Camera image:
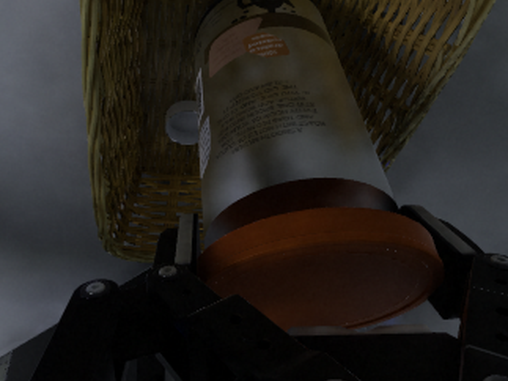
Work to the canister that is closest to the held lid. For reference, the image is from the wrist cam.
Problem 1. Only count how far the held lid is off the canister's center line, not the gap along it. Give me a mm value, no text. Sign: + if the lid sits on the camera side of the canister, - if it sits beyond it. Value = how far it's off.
12.6

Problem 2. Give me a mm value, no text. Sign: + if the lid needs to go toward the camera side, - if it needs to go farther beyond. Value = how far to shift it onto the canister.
-12.6

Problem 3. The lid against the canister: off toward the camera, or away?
toward the camera

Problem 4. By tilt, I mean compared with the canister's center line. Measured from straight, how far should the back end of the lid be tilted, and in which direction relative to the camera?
2.6°, toward the camera

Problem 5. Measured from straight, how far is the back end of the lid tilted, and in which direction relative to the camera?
2.6°, away from the camera
